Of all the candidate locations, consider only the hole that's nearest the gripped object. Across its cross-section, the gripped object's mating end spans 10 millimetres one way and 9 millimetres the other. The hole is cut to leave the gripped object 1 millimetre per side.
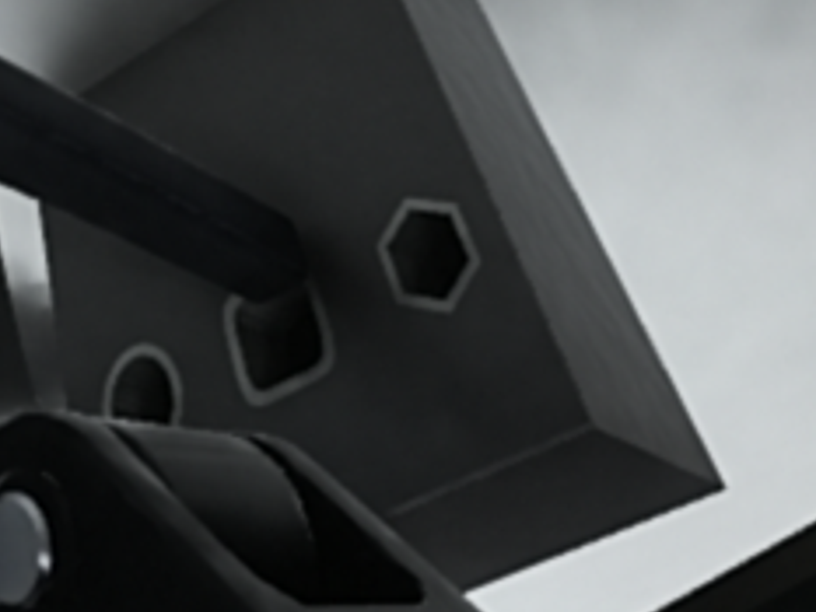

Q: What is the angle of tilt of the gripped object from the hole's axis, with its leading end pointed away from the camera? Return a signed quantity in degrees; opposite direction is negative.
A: 1
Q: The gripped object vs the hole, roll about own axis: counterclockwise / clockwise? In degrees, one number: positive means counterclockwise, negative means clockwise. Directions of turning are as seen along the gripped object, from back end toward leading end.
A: -1
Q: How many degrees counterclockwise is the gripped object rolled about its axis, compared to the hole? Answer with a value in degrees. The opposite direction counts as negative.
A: -1
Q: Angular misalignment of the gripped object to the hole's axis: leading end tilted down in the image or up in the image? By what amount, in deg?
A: 0 degrees
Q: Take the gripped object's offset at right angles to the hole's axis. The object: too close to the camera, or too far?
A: Too far
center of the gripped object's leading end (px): [274, 261]
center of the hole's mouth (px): [276, 331]
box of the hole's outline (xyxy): [228, 266, 329, 398]
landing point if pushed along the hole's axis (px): [280, 263]
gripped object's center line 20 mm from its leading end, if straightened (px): [175, 213]
